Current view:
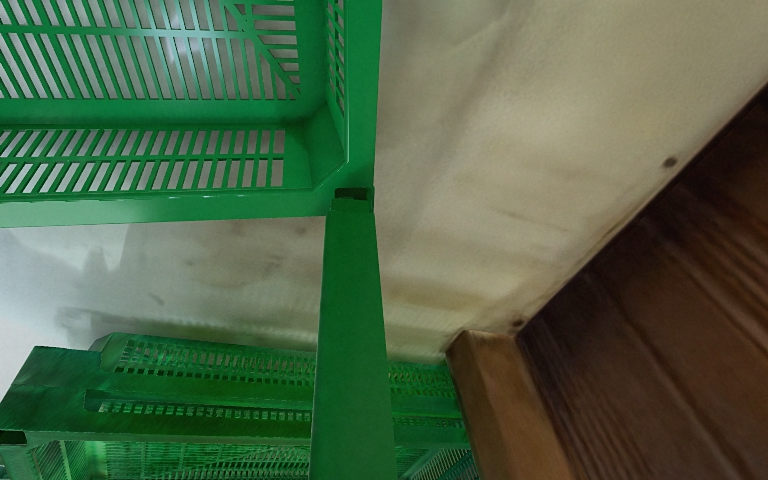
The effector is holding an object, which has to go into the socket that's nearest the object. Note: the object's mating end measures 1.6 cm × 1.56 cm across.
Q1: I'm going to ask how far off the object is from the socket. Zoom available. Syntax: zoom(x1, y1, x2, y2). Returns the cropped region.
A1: zoom(270, 170, 440, 340)
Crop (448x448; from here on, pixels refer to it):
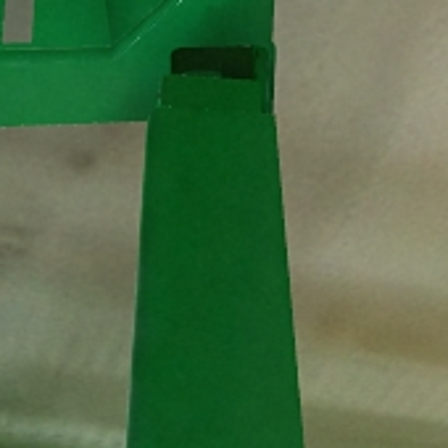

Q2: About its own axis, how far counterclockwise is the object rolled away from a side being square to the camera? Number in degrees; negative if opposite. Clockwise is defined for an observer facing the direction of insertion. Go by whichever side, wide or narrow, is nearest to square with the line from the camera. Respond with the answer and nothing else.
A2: -5

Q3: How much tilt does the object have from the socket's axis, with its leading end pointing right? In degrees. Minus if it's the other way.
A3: 4

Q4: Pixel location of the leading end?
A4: [206, 116]

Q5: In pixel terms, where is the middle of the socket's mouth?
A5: [219, 87]

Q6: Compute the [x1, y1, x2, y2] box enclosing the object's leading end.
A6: [155, 72, 259, 156]

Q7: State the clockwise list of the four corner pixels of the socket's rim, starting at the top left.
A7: [170, 48], [268, 45], [264, 123], [172, 126]

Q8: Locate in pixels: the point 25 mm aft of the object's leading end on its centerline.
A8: [207, 218]

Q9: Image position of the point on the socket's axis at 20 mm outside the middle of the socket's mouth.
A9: [229, 162]

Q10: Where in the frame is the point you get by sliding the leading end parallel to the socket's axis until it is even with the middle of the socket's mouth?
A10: [202, 84]

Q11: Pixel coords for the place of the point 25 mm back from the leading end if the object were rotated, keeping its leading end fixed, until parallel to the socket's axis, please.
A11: [218, 220]

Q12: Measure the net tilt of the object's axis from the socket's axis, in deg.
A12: 4
